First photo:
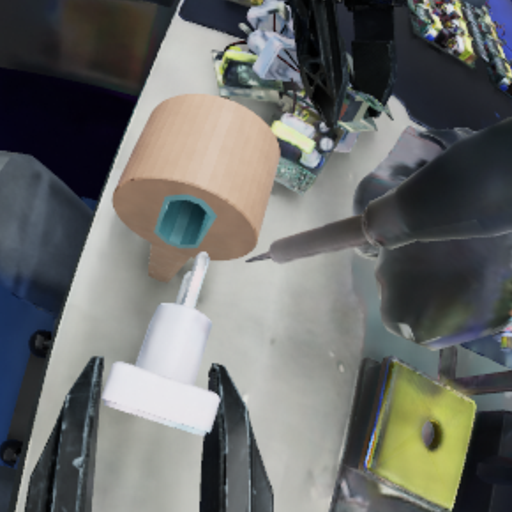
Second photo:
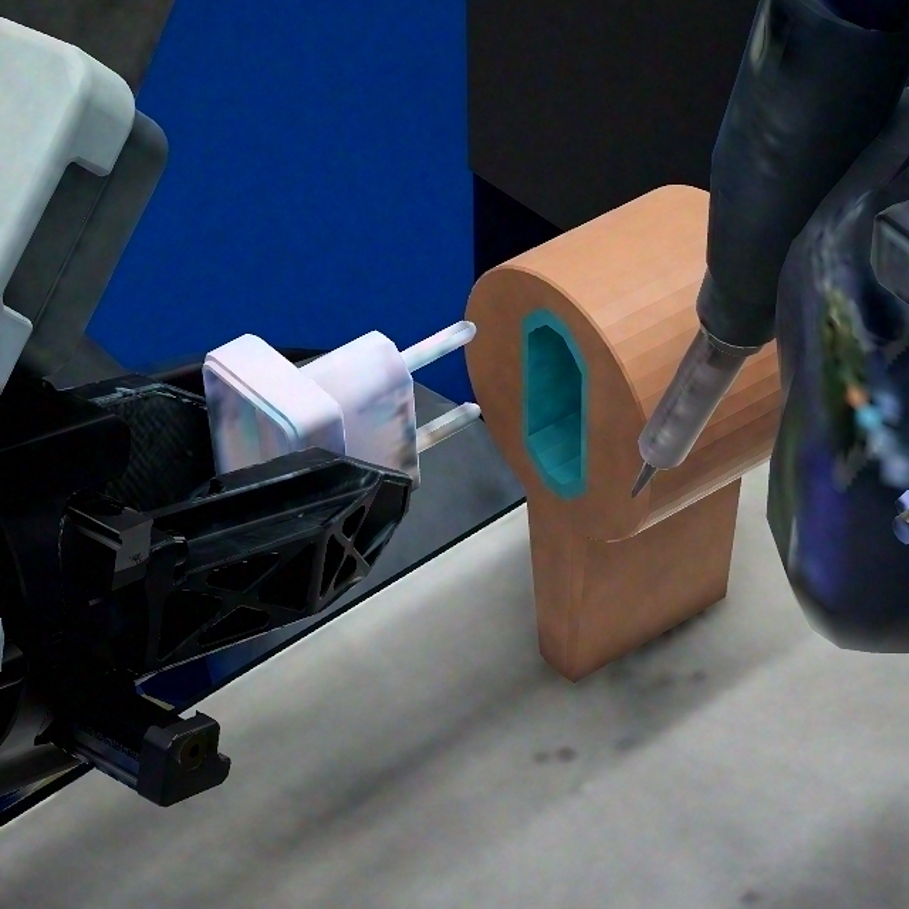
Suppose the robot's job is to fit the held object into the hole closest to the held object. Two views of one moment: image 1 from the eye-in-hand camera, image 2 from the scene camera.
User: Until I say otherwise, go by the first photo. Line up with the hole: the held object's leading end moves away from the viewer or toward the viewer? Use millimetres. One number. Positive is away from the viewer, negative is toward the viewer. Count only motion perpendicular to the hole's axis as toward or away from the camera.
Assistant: +25.1

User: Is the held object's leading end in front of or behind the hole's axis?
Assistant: In front

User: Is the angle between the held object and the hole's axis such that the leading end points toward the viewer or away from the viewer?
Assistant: Toward

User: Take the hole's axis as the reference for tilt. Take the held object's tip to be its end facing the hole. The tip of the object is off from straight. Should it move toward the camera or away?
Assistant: away
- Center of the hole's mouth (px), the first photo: (182, 224)
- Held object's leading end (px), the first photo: (197, 263)
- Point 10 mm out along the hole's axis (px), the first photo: (174, 246)
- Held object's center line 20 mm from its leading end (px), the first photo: (177, 324)
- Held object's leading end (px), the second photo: (475, 368)
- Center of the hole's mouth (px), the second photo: (554, 406)
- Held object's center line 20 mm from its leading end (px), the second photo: (386, 415)
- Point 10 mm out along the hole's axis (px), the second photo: (513, 427)
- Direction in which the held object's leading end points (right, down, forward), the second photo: [0.79, -0.43, 0.44]
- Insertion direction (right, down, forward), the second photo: [0.79, -0.41, 0.46]
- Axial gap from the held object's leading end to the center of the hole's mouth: 24.2 mm
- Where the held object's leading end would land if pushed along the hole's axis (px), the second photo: (579, 316)
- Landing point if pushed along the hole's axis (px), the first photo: (218, 199)

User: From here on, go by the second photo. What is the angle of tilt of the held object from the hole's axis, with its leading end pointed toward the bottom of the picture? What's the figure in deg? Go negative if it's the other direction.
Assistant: -1.4

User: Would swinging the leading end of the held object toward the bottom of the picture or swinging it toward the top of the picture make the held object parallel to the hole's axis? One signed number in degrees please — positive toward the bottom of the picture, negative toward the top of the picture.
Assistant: +1.4

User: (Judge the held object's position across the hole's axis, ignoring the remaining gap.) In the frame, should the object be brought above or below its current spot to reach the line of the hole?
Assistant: Below

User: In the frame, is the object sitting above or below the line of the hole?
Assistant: Above
